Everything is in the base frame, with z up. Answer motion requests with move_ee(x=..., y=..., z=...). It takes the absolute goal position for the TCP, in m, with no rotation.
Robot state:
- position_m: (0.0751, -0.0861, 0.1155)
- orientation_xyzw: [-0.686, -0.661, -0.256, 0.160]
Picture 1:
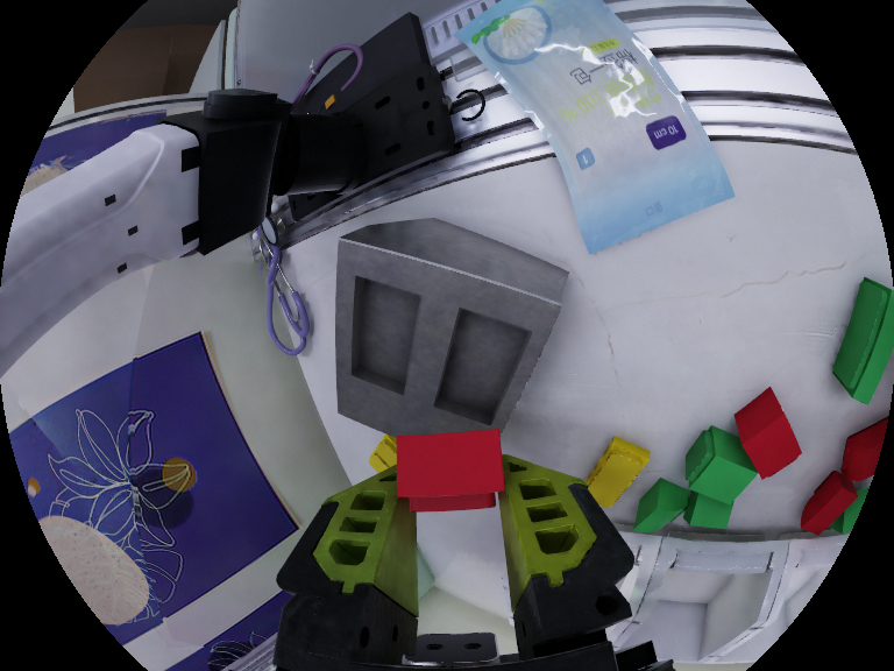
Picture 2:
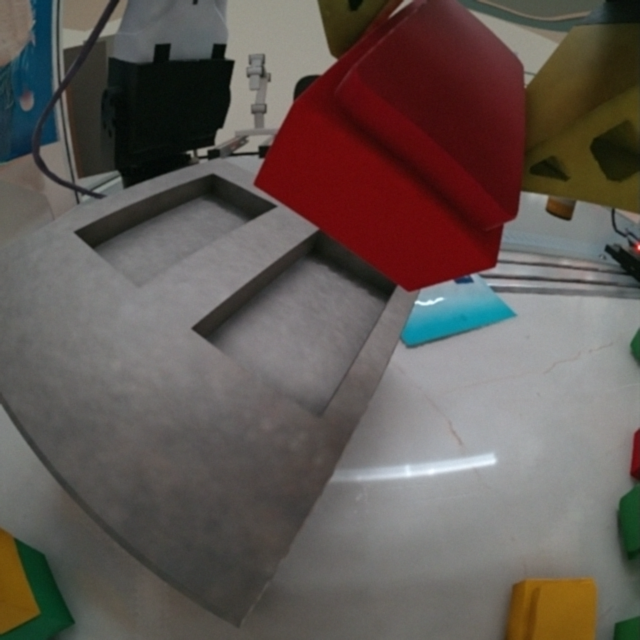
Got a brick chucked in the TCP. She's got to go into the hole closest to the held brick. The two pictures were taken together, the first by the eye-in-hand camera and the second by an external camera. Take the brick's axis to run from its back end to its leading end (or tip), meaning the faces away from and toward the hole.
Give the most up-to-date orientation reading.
[-0.686, -0.661, -0.256, 0.160]
